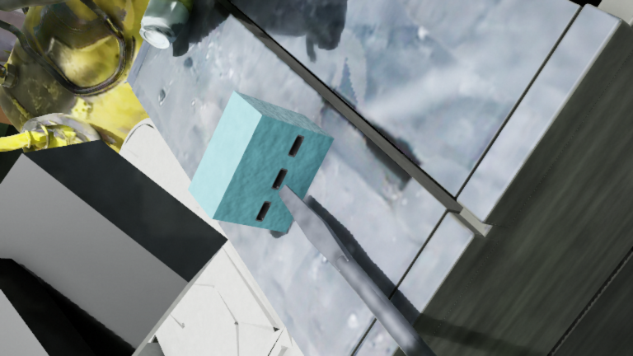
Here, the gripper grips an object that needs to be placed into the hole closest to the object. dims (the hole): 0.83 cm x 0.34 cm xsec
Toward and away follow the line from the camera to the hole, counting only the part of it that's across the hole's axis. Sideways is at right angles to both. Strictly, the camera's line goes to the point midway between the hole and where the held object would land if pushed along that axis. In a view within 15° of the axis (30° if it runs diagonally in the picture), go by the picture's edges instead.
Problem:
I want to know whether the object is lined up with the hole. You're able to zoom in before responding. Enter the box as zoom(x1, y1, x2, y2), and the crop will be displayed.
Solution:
zoom(230, 130, 330, 230)
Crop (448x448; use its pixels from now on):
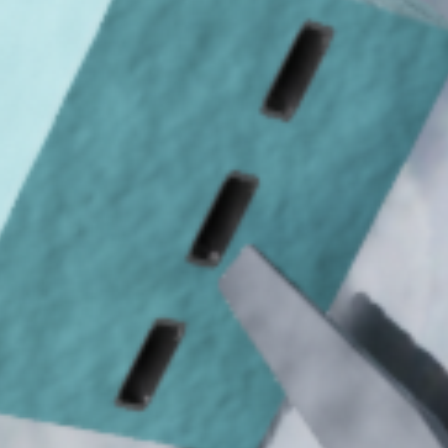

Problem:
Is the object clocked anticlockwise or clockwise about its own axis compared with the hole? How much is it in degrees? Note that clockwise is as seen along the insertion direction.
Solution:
13° clockwise

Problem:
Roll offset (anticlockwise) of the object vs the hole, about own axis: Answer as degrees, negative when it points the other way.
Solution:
-13

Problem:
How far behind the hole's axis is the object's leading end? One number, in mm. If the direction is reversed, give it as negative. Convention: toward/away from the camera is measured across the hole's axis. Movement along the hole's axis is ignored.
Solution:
2.1

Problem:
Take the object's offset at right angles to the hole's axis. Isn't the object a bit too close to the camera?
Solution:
No

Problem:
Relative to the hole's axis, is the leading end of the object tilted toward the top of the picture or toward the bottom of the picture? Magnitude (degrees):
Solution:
4° up

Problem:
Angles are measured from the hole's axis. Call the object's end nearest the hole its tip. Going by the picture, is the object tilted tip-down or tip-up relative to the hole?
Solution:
tip-up

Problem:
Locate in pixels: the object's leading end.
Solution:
[234, 264]

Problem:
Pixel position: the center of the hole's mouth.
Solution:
[223, 220]

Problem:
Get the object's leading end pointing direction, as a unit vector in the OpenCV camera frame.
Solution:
[-0.48, -0.51, 0.71]

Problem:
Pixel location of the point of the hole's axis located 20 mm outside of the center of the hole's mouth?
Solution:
[336, 330]

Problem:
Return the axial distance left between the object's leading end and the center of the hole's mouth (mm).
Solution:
2.9

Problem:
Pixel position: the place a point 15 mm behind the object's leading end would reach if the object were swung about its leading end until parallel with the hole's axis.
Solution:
[318, 348]

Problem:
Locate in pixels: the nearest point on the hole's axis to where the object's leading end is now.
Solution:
[238, 235]

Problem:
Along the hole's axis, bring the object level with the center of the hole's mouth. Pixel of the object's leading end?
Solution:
[218, 249]
